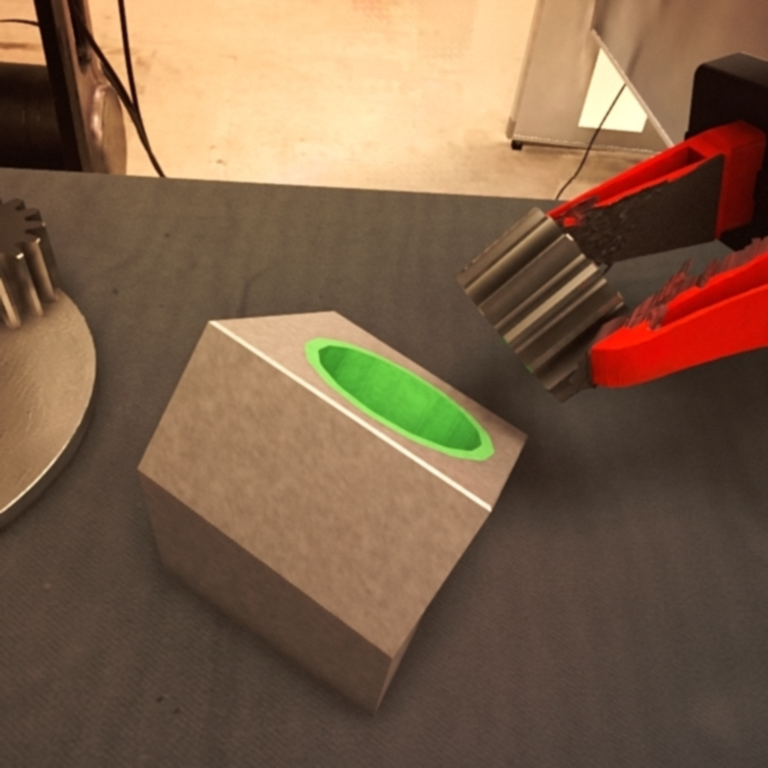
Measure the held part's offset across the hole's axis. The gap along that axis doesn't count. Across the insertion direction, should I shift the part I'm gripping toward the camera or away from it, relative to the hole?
I should shift it toward the camera.

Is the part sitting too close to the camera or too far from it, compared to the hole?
Too far

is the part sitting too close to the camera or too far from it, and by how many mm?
too far from the camera, 21 mm

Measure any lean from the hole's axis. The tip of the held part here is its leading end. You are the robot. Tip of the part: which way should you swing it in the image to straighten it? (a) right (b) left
a

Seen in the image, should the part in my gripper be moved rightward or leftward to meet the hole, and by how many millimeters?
Leftward, 15 mm

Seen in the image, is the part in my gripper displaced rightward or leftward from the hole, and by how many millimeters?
Rightward, 15 mm
